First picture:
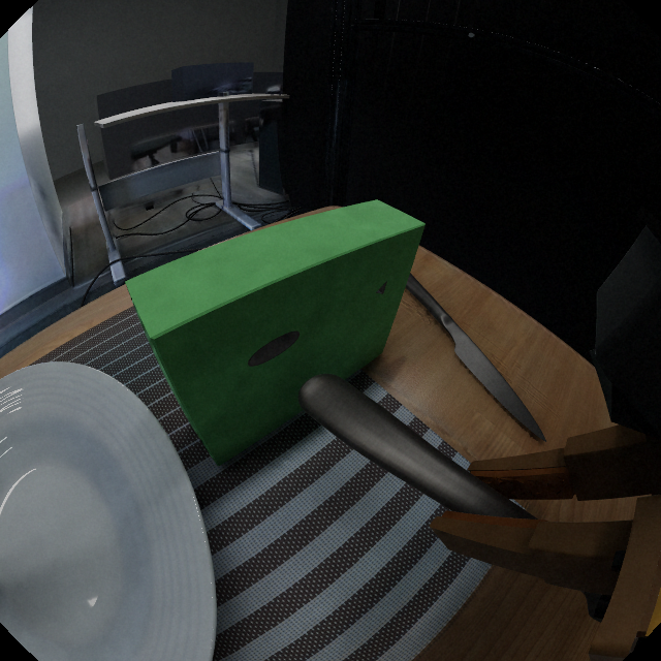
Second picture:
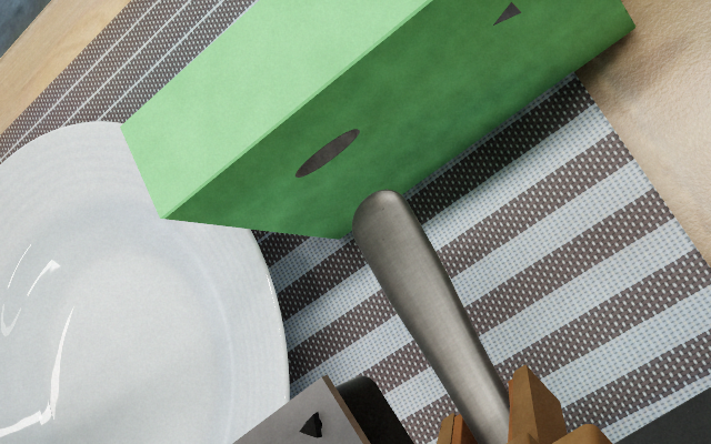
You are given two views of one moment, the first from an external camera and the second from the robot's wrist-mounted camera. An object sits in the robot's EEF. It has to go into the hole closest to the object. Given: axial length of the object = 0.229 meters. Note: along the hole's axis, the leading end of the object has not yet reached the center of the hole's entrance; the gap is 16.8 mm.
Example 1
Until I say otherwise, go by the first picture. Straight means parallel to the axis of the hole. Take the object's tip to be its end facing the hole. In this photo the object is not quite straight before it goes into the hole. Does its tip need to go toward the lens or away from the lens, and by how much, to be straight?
Toward the lens, 5°

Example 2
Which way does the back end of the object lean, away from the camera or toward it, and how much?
Toward the camera, 5 degrees.

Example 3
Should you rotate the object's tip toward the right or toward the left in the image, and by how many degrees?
Toward the right, 6°

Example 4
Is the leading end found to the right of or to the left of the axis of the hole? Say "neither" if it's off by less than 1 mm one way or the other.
neither

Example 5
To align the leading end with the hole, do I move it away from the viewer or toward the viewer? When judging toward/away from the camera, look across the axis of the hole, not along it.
Toward

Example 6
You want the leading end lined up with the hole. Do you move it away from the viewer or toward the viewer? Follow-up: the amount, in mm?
5.8 mm toward
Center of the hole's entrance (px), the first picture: (274, 348)
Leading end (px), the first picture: (307, 381)
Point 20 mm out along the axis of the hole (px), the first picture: (308, 382)
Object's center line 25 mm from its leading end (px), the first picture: (358, 420)
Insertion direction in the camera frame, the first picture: [-0.68, -0.58, 0.46]
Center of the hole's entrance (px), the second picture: (326, 153)
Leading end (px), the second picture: (367, 197)
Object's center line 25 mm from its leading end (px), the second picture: (406, 267)
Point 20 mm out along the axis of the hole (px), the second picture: (357, 210)
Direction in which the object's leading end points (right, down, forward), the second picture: [-0.42, -0.79, 0.45]
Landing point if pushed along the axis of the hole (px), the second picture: (342, 151)
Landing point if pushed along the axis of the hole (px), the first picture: (280, 353)

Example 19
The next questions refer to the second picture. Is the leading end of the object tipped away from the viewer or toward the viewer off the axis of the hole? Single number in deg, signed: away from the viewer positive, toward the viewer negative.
8

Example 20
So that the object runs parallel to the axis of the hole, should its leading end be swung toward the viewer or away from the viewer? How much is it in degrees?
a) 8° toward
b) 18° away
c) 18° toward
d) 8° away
a

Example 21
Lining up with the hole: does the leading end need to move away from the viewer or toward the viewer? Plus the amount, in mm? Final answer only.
3.8 mm toward
